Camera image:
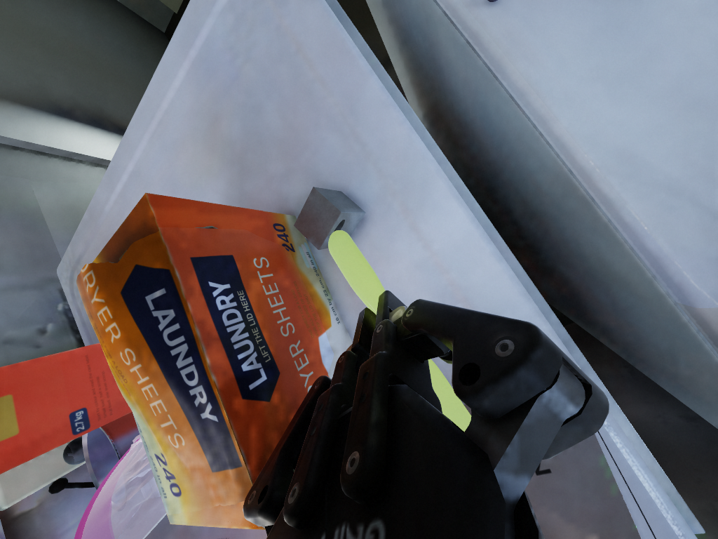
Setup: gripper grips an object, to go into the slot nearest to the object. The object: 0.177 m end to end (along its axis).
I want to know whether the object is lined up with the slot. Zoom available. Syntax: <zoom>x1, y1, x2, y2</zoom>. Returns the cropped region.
<zoom>290, 190, 420, 320</zoom>
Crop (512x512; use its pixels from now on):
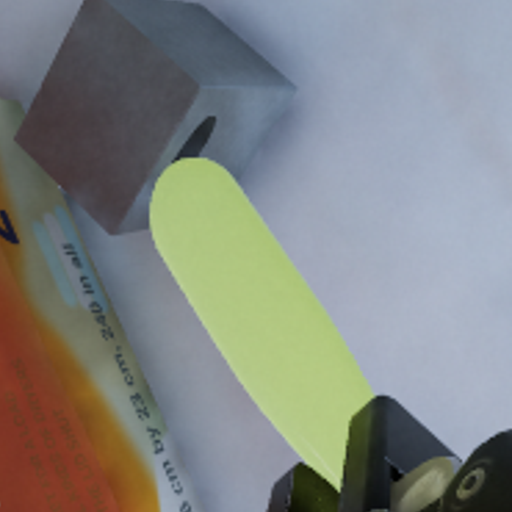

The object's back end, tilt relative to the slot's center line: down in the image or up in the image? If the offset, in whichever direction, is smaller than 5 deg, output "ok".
down

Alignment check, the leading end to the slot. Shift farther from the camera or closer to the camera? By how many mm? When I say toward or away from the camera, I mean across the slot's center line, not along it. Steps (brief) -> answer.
Leading end at [167, 171], slot at [183, 162]
Gap along the axis ≈ 1.7 mm
Pushed straight in, it lands at [161, 165]
Its miss has a component of 14.6 px closer to the camera
Scale that way ≈ 2.14 px/mm
Offset = 14.6 / 2.14 = 6.8 mm
Answer: 6.8 mm farther

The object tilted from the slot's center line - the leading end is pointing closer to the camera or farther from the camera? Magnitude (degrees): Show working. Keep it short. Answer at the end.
If it were straight, the object would be seen about 66° from end-on
It's seen about 61° from end-on
Its back end leans 66 - 61 = 5° closer to the camera, so its leading end points farther from the camera
Answer: 5 deg farther

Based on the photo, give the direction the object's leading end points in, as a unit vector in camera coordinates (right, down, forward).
[-0.52, -0.80, 0.31]

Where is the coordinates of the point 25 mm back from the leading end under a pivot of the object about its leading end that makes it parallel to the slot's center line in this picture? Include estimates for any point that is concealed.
[257, 256]
